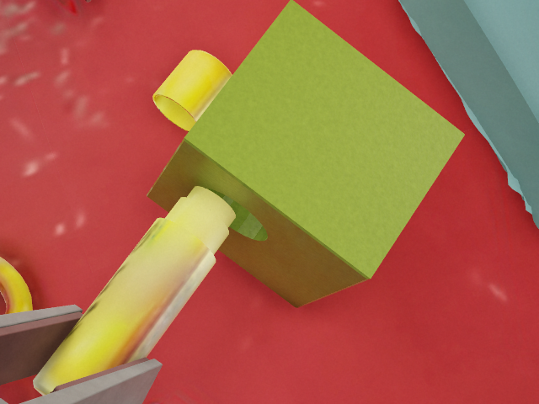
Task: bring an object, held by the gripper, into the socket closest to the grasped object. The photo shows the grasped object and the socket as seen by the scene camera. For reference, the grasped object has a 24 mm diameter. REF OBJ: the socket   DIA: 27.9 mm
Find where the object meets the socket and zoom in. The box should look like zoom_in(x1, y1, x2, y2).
zoom_in(0, 90, 300, 390)
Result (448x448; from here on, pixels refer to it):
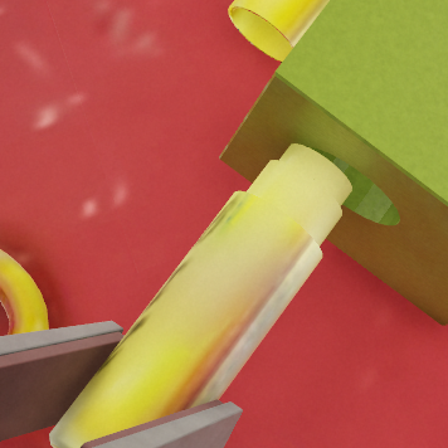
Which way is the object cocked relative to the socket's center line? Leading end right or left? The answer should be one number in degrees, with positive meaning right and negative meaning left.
0
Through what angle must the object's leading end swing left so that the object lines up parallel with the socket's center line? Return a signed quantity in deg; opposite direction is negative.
0
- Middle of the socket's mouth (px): (347, 186)
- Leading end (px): (320, 168)
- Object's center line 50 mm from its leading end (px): (186, 348)
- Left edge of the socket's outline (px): (297, 149)
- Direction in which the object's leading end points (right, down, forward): [0.56, -0.77, 0.33]
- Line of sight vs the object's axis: 73°
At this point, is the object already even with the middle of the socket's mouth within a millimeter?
Yes
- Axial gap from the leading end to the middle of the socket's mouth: 0.4 mm
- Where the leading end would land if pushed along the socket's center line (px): (321, 166)
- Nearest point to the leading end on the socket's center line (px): (346, 188)
